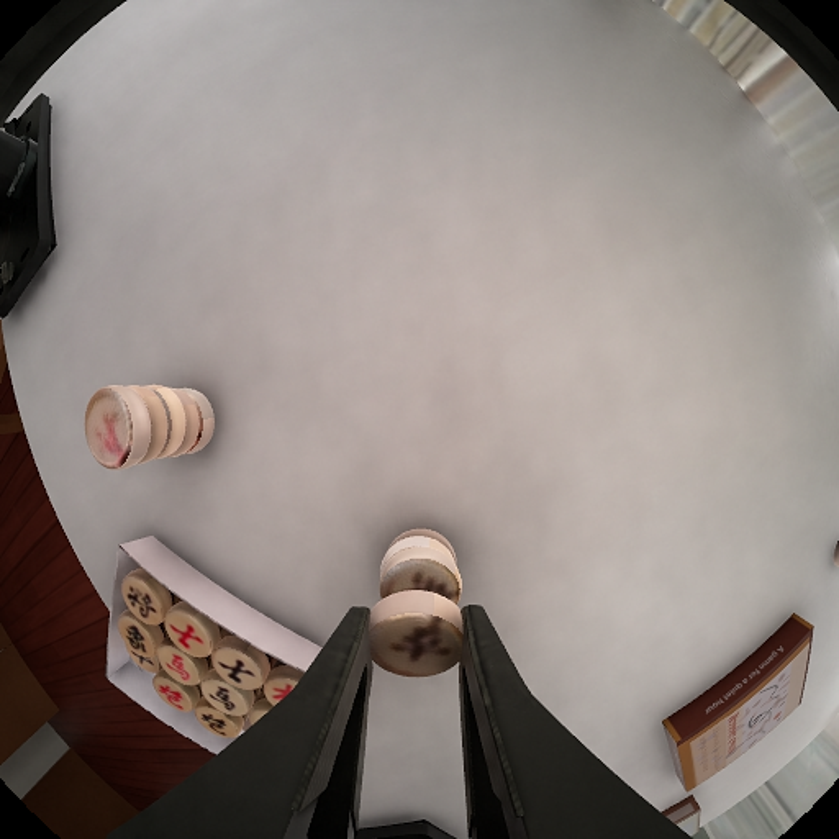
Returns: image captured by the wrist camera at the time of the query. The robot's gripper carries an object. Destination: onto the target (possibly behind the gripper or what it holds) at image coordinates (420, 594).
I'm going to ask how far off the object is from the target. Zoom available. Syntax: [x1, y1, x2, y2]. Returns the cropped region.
[330, 480, 500, 650]
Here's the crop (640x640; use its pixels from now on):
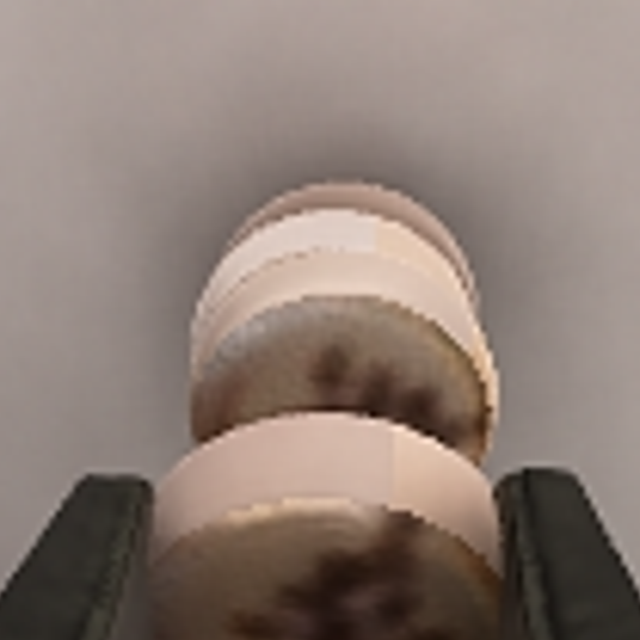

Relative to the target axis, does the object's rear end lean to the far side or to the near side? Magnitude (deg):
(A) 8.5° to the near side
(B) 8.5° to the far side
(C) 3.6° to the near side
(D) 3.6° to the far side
B

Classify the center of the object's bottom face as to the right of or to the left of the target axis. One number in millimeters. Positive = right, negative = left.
-0.7

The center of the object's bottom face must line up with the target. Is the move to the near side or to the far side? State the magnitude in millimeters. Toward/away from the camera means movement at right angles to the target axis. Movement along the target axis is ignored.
Far side, 1.5 mm

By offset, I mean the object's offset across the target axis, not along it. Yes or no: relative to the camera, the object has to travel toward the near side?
No
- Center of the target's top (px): (341, 427)
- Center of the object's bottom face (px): (326, 538)
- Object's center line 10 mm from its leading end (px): (323, 637)
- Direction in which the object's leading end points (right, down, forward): [0.01, -0.23, 0.97]
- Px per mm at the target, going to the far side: 9.9
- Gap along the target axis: 18.9 mm
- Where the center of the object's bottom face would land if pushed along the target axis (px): (333, 411)
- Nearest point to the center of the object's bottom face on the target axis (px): (335, 555)
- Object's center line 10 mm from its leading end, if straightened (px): (321, 621)
